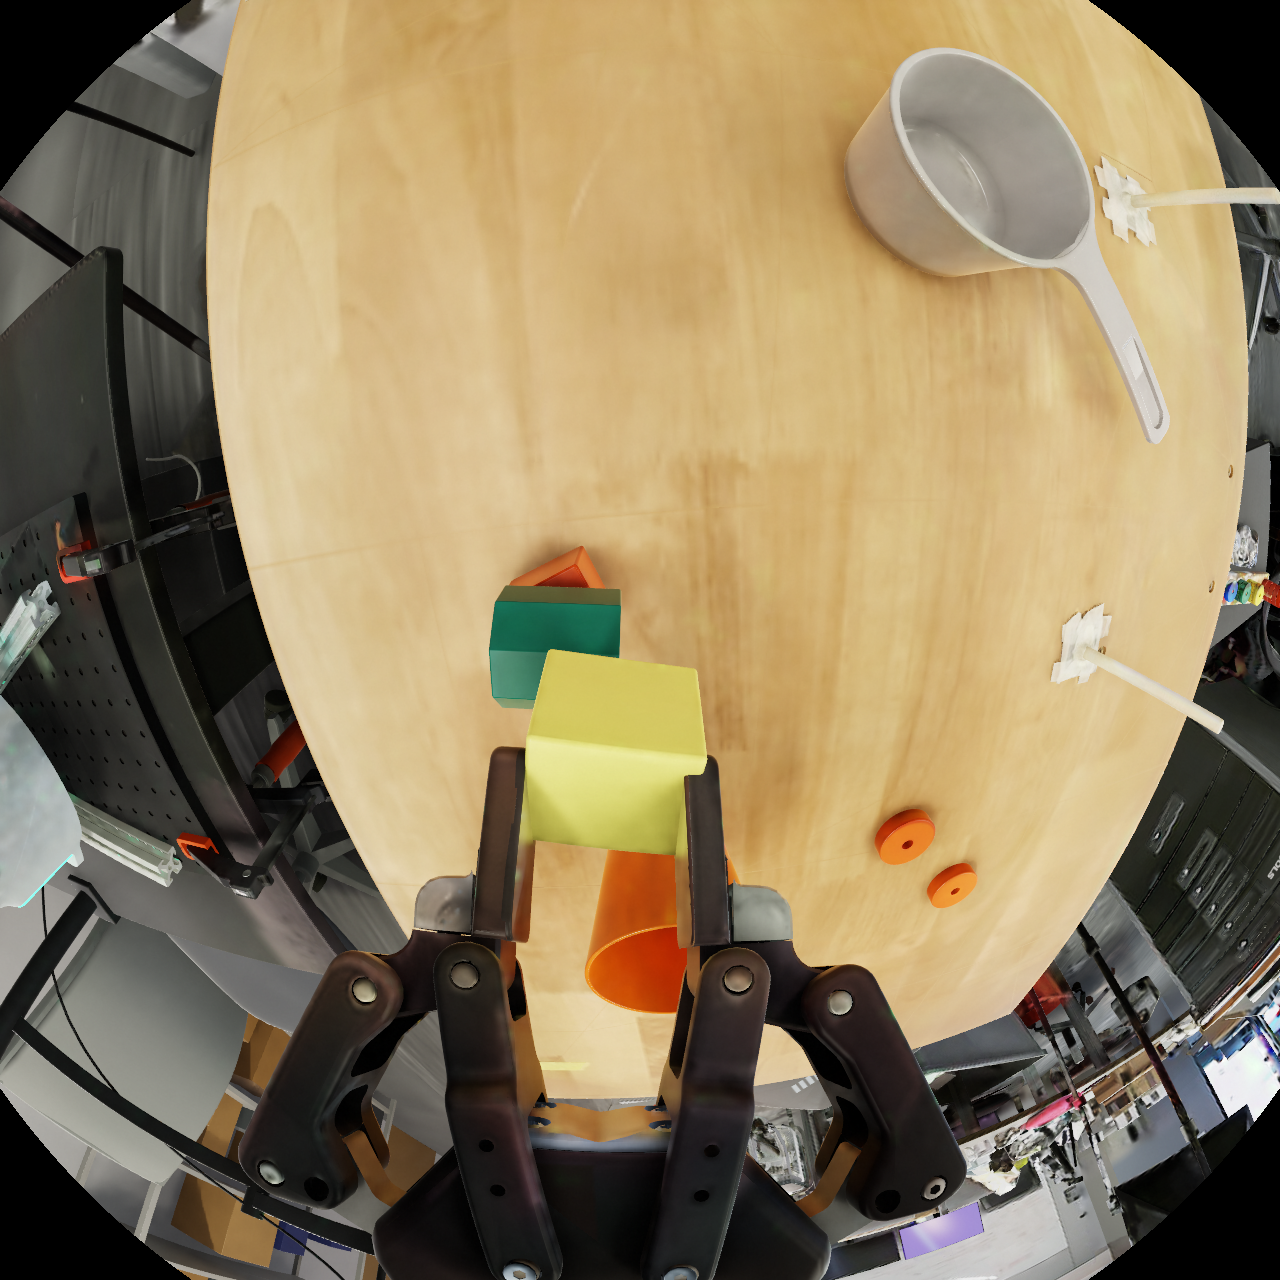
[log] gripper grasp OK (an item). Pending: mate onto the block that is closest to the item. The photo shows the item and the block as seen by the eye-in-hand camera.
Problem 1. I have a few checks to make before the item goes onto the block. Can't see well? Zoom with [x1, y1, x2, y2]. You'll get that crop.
[430, 530, 820, 920]
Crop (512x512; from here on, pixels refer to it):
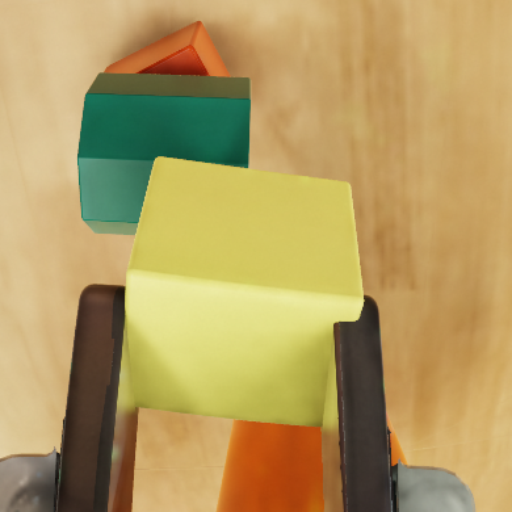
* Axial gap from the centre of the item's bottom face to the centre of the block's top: 28.3 mm
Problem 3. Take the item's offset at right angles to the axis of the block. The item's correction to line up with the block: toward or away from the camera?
Away
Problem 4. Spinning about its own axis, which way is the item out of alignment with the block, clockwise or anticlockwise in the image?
It's out clockwise.
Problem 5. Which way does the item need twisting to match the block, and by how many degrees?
Counterclockwise, 5°
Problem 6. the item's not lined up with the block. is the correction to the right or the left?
to the left
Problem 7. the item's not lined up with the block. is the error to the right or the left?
to the right
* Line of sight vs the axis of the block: 29 deg
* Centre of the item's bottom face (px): [242, 239]
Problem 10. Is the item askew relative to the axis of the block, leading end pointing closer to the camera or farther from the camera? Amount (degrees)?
Closer, 2 deg
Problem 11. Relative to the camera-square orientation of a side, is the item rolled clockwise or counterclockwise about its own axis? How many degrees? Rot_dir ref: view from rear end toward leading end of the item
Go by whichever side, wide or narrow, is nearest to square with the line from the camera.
Clockwise, 6 deg
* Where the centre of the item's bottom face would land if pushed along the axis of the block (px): [243, 171]
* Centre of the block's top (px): [162, 193]
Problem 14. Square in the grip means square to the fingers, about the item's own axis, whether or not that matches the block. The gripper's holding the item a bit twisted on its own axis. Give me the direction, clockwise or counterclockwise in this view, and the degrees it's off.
Clockwise, 7°
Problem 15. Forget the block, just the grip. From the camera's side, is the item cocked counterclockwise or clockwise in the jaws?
clockwise
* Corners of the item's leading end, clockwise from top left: [155, 153], [351, 179], [318, 313], [143, 291]
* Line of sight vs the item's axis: 33 deg
